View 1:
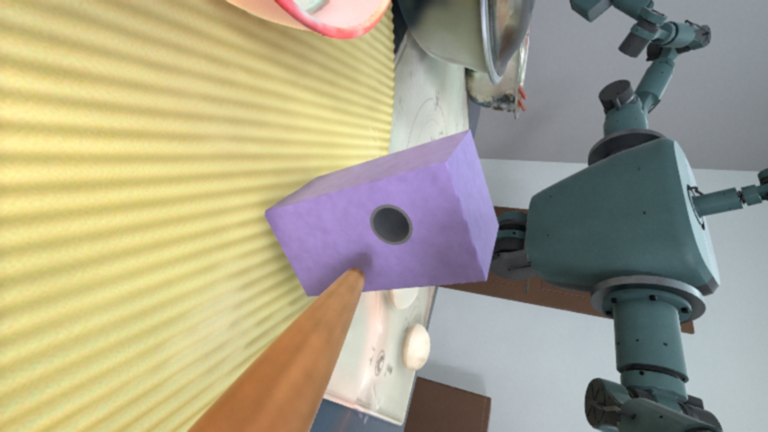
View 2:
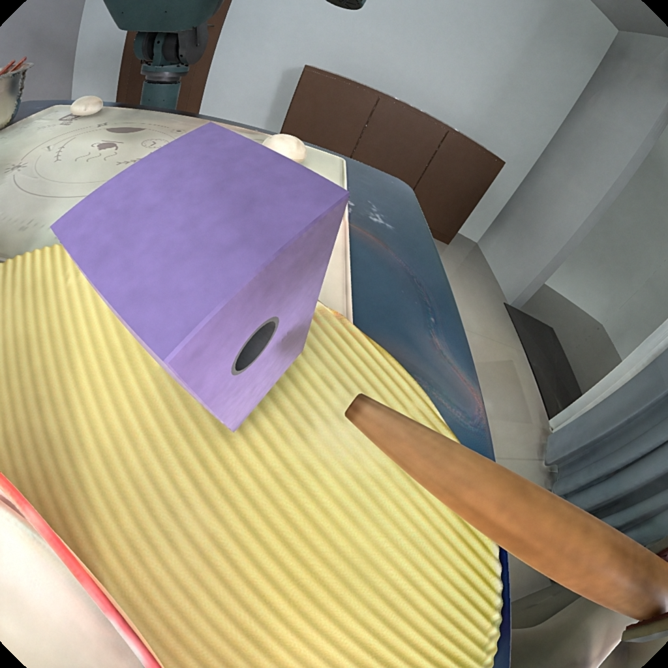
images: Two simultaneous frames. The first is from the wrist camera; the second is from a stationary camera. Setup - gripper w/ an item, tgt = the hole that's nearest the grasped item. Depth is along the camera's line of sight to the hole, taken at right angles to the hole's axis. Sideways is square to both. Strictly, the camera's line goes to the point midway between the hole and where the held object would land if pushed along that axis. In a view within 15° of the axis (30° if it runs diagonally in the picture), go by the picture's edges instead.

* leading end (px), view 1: (356, 276)
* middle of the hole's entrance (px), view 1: (390, 225)
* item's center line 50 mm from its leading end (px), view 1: (285, 385)
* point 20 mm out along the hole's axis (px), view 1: (372, 248)
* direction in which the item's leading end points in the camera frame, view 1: [0.28, -0.38, 0.88]
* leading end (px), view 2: (351, 403)
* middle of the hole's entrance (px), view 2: (255, 346)
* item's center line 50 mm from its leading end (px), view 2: (488, 496)
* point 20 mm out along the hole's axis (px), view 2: (314, 392)
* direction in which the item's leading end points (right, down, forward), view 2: [-0.80, -0.56, 0.22]
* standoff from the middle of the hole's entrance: 30.1 mm
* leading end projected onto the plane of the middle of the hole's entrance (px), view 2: (267, 339)
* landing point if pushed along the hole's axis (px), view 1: (385, 237)

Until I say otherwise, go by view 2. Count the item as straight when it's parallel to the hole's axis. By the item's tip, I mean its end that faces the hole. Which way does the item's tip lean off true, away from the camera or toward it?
Away

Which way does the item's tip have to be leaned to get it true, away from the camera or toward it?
Toward

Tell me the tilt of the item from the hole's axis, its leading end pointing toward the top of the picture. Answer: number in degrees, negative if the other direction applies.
0

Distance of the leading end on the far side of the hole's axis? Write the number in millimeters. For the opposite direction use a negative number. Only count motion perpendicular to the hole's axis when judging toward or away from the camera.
+6.0
